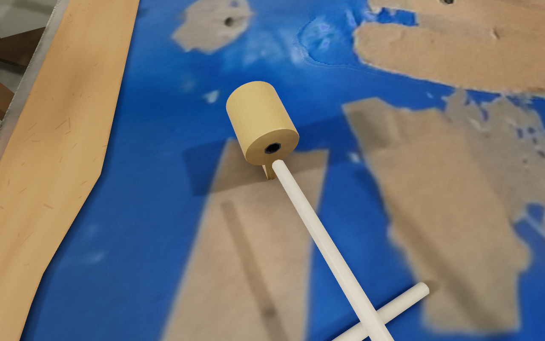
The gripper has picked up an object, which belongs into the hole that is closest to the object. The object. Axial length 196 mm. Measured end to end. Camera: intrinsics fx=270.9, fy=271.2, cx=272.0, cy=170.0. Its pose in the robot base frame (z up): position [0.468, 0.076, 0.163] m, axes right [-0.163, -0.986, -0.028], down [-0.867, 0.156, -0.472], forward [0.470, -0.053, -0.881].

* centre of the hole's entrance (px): (272, 148)
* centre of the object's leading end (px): (276, 162)
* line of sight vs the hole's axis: 59 degrees
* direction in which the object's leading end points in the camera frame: [-0.44, -0.77, 0.47]
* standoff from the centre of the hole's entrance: 9.6 mm
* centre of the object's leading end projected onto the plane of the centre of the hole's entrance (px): (270, 148)

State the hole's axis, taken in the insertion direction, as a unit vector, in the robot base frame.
[0.98, 0.20, 0.00]

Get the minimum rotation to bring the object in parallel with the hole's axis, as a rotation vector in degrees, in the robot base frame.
[0, -2, -5]

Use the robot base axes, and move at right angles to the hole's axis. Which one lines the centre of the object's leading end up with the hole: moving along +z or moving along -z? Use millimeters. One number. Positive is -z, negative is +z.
1.3

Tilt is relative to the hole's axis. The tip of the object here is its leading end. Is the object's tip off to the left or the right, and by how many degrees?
The left, 6°

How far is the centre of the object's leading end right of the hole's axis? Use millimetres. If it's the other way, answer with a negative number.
-1.3

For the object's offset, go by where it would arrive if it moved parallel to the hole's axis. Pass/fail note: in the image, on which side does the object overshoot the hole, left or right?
Left
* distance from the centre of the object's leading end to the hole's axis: 2.0 mm
